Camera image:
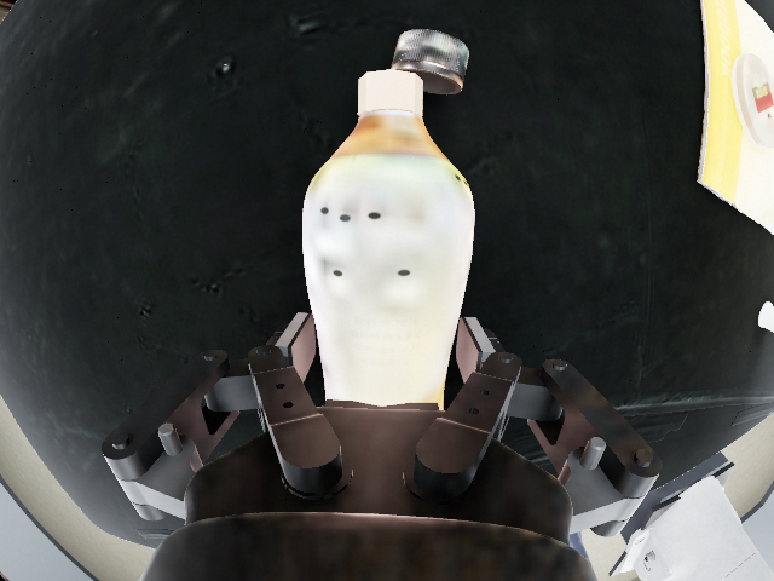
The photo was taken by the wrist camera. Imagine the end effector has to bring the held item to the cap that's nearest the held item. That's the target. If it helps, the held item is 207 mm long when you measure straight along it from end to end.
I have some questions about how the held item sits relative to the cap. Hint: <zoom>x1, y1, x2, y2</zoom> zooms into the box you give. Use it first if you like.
<zoom>190, 0, 550, 360</zoom>
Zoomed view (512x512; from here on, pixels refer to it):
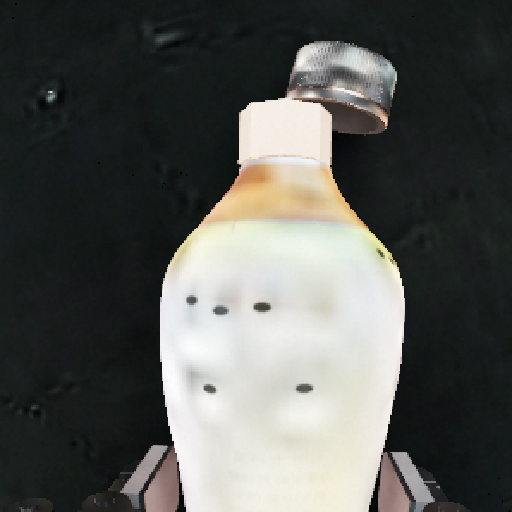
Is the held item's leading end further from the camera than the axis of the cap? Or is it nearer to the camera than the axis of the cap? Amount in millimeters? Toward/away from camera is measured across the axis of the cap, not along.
Nearer, 8 mm
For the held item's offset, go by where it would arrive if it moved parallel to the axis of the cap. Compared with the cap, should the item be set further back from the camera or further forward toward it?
Further back
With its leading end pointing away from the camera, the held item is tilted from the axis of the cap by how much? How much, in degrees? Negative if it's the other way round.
1
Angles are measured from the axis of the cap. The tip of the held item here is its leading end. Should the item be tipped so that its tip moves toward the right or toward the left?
Its tip should move toward the right.
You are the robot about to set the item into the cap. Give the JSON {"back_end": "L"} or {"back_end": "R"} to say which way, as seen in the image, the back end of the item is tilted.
{"back_end": "R"}
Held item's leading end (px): [285, 112]
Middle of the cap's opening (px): [334, 116]
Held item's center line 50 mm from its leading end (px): [281, 286]
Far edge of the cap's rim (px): [330, 127]
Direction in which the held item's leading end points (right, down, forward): [0.02, -0.95, -0.31]
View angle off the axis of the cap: 73°
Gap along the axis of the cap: 5 mm
